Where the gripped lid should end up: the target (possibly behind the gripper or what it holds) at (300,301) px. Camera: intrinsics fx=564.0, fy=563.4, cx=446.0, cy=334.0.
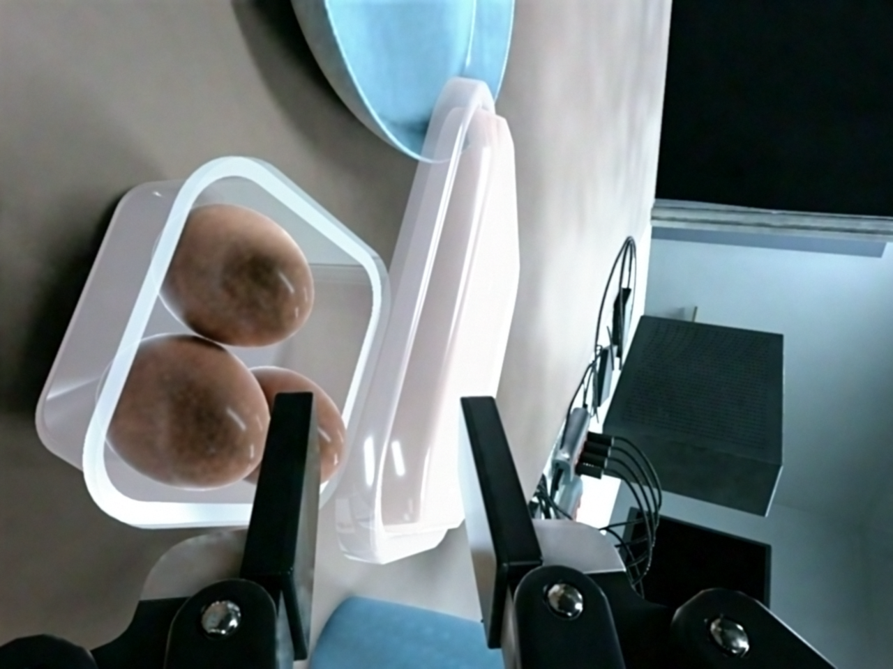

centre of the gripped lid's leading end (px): (439, 344)
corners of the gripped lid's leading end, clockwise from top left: (457, 22), (491, 255), (429, 540), (307, 570)
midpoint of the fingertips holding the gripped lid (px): (388, 437)
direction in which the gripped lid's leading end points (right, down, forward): [-0.97, -0.17, 0.20]
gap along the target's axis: 44.1 mm
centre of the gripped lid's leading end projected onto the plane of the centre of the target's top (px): (303, 319)
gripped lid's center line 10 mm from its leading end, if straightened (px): (475, 351)

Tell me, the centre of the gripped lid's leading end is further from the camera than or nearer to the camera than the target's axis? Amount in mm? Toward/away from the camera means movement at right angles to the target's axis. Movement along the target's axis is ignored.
further, 2.5 mm

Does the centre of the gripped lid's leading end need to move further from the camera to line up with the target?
no

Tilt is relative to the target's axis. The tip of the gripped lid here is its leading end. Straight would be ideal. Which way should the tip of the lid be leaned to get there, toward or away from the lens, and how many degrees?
Away from the lens, 13°

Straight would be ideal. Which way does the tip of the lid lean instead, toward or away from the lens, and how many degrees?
Toward the lens, 13°

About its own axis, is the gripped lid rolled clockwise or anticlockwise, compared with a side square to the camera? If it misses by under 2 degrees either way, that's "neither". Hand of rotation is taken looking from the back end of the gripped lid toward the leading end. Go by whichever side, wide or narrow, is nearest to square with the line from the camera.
clockwise
